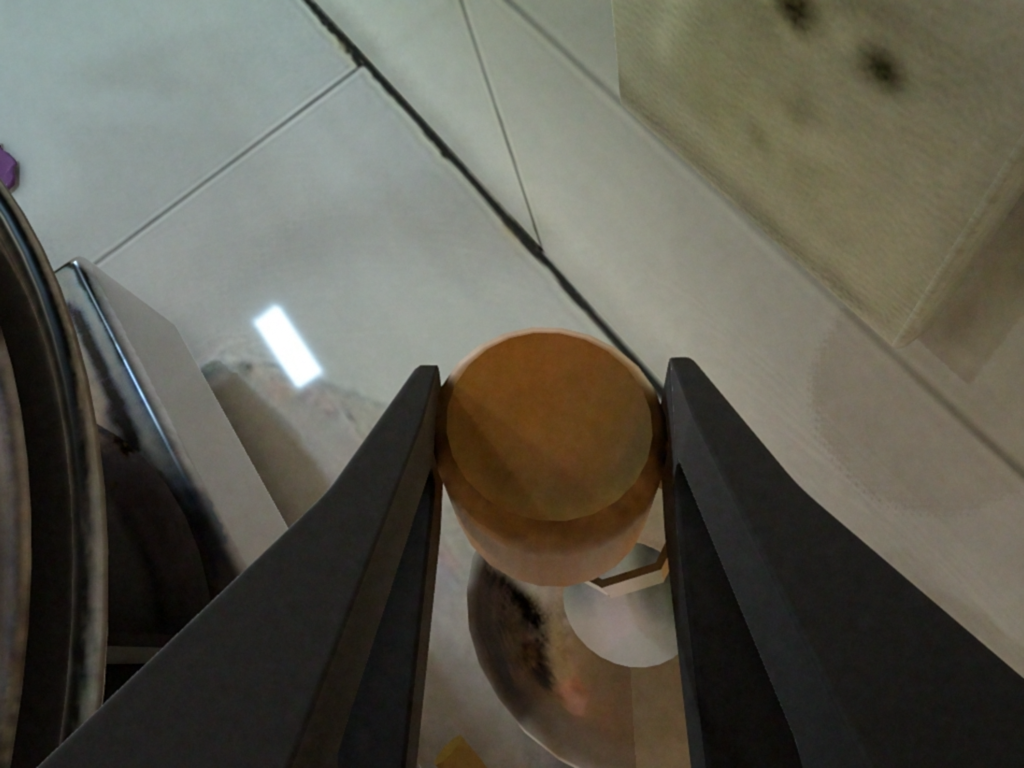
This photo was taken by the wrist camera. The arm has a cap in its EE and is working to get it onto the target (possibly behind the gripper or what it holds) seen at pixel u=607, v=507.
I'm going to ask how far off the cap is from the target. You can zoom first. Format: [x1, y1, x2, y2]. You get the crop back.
[290, 328, 730, 768]
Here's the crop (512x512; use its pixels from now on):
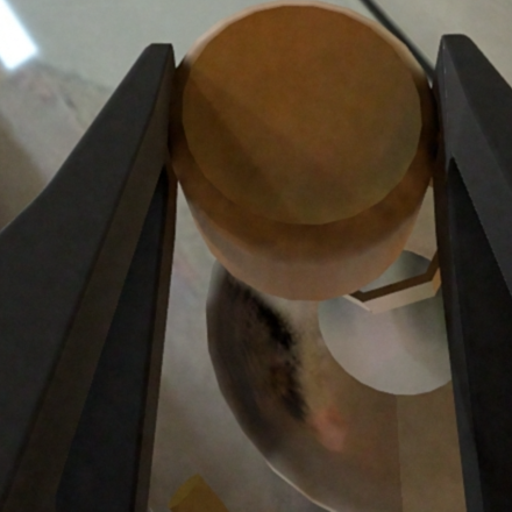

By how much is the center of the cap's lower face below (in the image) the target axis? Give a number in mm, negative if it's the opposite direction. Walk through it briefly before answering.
Leading end at [303, 186], target at [369, 208]
Gap along the axis ≈ 11.4 mm
Pushed straight on, it lands at [313, 200]
Its miss has a component of 9.8 px up in the image
Scale that way ≈ 6.3 px/mm
Offset = 9.8 / 6.3 = 1.6 mm
So: -1.6

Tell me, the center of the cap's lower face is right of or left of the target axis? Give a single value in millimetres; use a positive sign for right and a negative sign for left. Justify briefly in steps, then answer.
Leading end at [303, 186], target at [369, 208]
Gap along the axis ≈ 11.4 mm
Pushed straight on, it lands at [313, 200]
Its miss has a component of 55.1 px left
Scale that way ≈ 6.32 px/mm
Offset = 55.1 / 6.32 = 8.7 mm
So: -8.7

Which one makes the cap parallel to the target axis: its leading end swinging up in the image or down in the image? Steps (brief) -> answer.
Leading end at [303, 186]
20 mm back along its center line: [310, 135]
If it were straight, that would be at [279, 155]
The difference has a component of 18.7 px up in the image
At about 7.64 px/mm, that's 18.7 / 7.64 = 2.4 mm
Its upper end leans asin(2.4 / 20) = 7° that way, so its leading end points down in the image
So: up
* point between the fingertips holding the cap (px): [303, 73]
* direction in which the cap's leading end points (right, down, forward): [0.00, 0.44, 0.90]
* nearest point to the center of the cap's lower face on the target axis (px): [362, 194]
